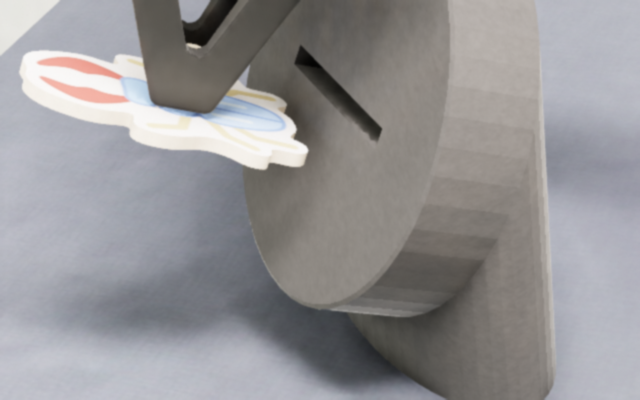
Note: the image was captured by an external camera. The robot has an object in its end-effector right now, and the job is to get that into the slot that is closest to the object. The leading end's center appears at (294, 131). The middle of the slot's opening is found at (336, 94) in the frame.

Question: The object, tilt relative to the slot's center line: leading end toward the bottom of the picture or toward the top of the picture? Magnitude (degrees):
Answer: down, 3 degrees
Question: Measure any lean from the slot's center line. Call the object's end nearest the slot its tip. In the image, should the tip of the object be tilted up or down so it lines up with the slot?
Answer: up
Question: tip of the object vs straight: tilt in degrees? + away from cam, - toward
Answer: -11°
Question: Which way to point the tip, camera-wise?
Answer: Away from the camera.
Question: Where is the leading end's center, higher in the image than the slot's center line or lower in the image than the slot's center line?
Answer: lower
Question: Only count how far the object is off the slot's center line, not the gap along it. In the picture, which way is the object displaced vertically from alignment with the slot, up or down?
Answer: Down
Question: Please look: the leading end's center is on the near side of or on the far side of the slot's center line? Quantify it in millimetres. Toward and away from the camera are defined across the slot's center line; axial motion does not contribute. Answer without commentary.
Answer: far side, 9.5 mm
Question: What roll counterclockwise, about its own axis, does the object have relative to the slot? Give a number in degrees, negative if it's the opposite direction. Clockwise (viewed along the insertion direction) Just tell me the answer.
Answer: -1
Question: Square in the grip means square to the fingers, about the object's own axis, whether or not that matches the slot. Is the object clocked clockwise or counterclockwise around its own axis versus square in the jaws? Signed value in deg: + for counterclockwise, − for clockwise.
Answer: 0
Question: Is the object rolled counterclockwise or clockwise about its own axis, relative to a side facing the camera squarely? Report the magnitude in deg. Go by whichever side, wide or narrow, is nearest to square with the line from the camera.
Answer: clockwise, 21 degrees
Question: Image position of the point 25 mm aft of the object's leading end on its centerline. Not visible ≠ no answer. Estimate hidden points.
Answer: (194, 110)
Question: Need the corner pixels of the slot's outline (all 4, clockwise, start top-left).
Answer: (300, 44), (382, 128), (375, 149), (294, 64)
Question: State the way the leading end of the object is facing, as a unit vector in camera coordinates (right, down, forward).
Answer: [0.93, 0.19, 0.30]
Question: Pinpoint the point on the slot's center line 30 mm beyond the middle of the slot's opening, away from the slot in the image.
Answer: (221, 76)
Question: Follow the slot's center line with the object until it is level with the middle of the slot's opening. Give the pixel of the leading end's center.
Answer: (311, 134)
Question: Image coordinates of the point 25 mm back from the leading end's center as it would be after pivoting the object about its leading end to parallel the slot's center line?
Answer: (200, 118)
